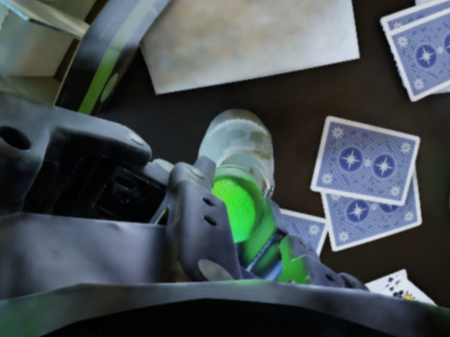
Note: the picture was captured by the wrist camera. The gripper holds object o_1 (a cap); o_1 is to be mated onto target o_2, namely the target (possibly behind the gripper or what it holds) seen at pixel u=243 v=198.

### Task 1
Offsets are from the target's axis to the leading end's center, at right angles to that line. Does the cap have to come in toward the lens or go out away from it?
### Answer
out
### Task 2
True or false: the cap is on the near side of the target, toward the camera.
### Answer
True
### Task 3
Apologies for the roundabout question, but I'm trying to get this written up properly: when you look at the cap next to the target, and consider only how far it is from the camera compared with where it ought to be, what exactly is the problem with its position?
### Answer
It's too close to the camera
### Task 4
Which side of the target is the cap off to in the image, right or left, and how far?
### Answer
Left, 6 mm
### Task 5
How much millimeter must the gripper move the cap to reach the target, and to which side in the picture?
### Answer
6 mm to the right
